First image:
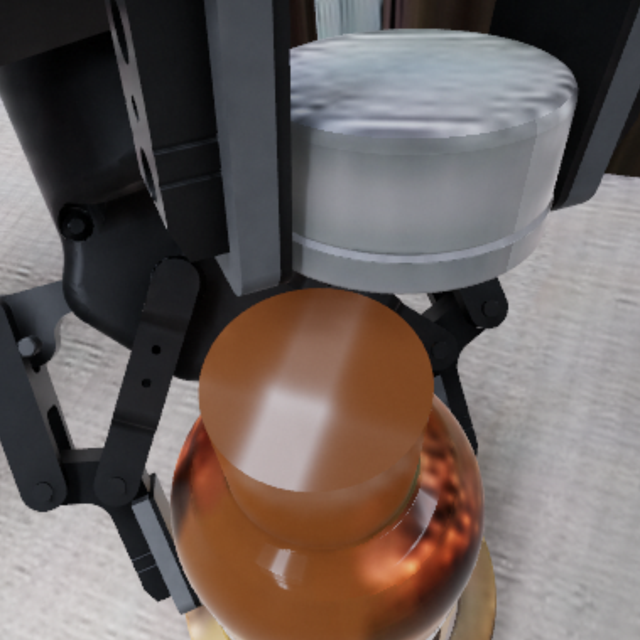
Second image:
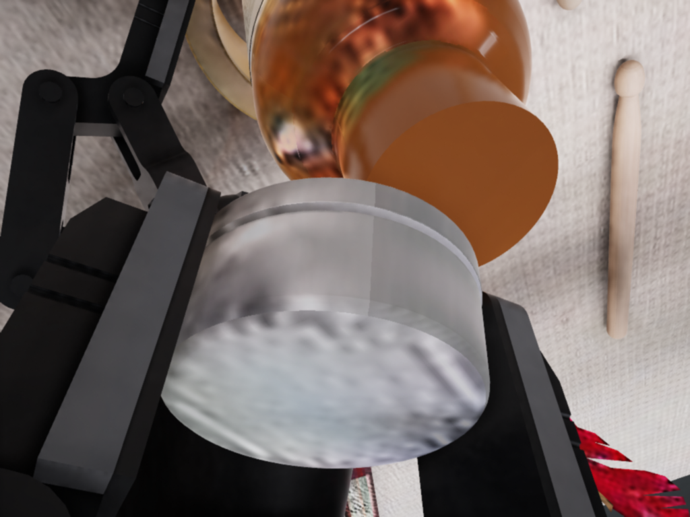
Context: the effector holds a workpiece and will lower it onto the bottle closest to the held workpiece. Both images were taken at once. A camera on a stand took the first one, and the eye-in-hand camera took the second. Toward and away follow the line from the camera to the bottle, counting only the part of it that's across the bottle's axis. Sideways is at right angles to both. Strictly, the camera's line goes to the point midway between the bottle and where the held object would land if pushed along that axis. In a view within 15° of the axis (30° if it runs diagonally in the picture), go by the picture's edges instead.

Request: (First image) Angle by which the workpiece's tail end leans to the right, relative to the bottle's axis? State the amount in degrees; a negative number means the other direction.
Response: 3.0
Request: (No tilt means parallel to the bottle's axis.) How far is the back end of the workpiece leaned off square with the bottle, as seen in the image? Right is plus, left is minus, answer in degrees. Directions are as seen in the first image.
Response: 3.0°
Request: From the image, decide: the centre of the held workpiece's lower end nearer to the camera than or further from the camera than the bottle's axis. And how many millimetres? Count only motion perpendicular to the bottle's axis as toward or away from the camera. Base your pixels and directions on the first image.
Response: Further, 21 mm
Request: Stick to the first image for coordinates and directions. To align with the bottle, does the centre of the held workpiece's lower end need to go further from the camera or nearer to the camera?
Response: Nearer
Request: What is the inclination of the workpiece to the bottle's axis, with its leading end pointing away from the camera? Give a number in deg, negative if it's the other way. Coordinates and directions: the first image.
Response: -15.2
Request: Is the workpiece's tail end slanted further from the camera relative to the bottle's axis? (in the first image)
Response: Yes
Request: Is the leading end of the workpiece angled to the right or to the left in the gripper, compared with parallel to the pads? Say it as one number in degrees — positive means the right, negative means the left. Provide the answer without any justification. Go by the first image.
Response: 0.2
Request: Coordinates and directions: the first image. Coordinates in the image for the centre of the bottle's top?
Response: [312, 379]
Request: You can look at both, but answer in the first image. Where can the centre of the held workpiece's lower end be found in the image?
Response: [392, 210]
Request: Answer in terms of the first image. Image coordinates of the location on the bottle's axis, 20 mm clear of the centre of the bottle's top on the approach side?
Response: [301, 294]
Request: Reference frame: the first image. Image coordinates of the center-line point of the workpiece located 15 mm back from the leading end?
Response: [401, 105]
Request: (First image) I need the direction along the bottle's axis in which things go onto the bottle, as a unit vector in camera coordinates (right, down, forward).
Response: [0.14, 0.54, 0.83]
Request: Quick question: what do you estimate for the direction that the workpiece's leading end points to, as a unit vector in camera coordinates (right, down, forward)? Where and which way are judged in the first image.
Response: [0.06, 0.74, 0.67]
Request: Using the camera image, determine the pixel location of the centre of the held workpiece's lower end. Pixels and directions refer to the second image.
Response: [334, 287]
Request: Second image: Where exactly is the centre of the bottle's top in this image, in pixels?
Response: [460, 200]
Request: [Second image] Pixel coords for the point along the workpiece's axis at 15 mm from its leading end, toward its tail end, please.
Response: [328, 380]
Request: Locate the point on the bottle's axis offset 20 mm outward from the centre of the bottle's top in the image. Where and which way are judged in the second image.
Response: [514, 281]
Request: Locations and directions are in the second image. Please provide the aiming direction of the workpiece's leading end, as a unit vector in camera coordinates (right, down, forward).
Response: [0.03, -0.74, 0.67]
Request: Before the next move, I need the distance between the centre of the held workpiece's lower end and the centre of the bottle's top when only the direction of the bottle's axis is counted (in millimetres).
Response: 12 mm
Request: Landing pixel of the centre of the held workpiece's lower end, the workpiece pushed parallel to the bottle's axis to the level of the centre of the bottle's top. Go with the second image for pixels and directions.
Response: [319, 235]
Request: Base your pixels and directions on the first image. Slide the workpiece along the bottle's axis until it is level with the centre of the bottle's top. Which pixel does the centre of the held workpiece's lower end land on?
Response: [389, 267]
